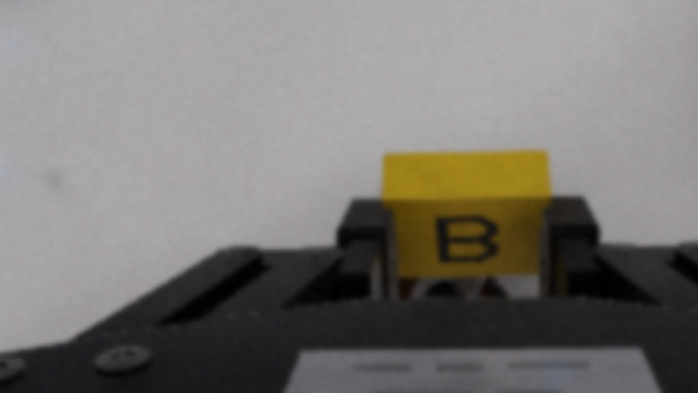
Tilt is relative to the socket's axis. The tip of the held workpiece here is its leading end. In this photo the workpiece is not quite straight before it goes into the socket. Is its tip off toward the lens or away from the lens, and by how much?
Toward the lens, 10°

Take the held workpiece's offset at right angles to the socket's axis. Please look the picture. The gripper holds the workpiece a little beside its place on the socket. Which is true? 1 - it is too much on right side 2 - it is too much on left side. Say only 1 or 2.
1
